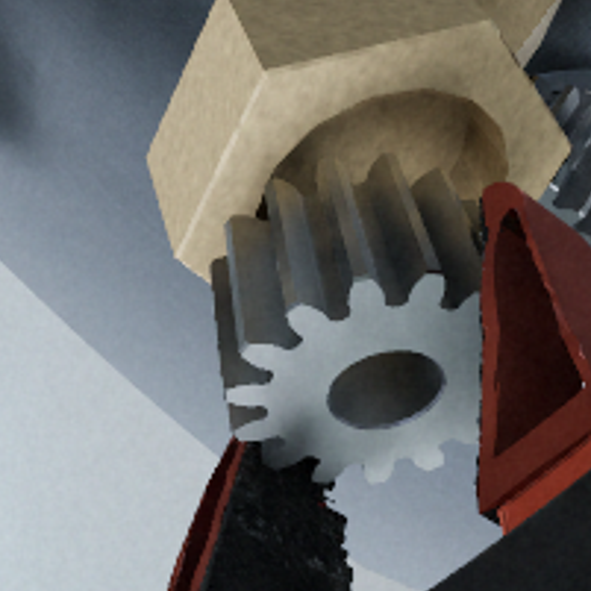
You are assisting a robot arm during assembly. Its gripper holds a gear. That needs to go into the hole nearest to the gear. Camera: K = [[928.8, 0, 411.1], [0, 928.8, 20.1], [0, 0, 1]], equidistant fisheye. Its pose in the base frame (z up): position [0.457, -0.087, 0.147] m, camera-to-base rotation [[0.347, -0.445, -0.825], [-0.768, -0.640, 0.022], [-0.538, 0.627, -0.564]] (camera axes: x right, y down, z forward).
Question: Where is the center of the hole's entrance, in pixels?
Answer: [387, 203]
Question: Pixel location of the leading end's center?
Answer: [351, 267]
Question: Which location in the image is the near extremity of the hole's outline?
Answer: [340, 110]
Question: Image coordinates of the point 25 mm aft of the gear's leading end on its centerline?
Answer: [386, 390]
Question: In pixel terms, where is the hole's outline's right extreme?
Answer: [505, 138]
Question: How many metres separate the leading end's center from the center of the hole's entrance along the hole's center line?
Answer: 0.0094 m
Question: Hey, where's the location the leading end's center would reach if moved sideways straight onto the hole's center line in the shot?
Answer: [410, 242]
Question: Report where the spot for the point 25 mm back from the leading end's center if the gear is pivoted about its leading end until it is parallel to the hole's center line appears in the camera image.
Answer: [416, 391]
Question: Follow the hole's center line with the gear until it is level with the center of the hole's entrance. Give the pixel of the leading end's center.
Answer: [330, 227]
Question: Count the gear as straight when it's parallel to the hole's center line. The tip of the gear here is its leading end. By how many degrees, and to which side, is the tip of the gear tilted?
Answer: 8° to the right
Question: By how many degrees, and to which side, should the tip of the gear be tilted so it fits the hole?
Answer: 8° to the left
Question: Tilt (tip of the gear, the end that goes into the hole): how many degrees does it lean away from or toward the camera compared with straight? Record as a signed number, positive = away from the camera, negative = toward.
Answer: 7°
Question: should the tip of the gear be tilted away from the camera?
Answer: no
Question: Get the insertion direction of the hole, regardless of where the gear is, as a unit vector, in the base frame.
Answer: [-0.57, 0.62, -0.54]
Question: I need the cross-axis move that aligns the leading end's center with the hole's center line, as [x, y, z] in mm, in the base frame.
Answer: [2.7, -4.5, -8.2]
